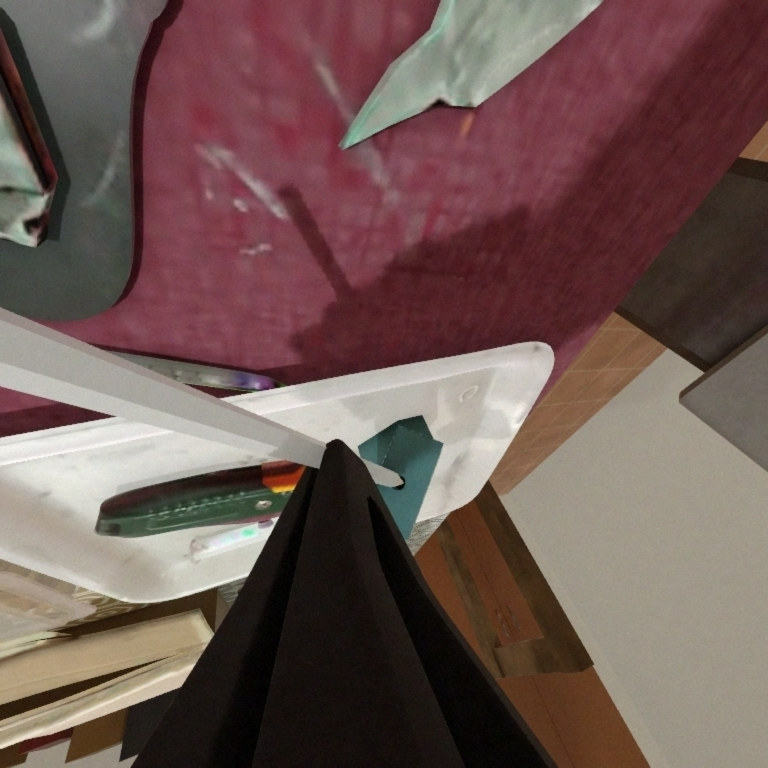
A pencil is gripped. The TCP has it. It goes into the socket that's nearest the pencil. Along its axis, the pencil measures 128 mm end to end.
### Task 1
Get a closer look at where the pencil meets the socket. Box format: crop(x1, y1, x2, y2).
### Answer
crop(370, 430, 470, 530)
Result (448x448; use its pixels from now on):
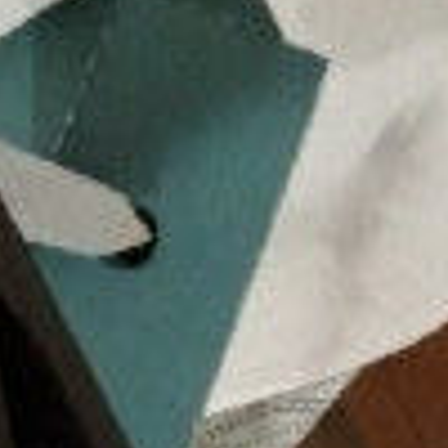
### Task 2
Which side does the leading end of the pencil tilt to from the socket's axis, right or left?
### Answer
Right
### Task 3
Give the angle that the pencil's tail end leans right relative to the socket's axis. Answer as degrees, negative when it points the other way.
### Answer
-11
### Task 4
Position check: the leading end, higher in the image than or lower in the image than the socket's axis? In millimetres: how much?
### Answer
Lower, 0.2 mm
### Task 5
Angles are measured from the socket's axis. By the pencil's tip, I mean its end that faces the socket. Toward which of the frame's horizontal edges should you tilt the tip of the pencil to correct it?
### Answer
Toward the top edge
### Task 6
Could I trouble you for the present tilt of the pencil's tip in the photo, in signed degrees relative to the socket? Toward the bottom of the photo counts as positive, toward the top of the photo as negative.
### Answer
+4°
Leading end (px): (144, 235)
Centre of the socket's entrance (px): (124, 234)
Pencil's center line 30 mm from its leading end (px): (39, 200)
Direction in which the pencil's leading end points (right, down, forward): [0.33, 0.38, 0.86]
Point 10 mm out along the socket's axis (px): (113, 231)
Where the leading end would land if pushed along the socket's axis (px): (147, 236)
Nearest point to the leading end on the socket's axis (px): (120, 233)
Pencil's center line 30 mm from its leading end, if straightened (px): (109, 224)
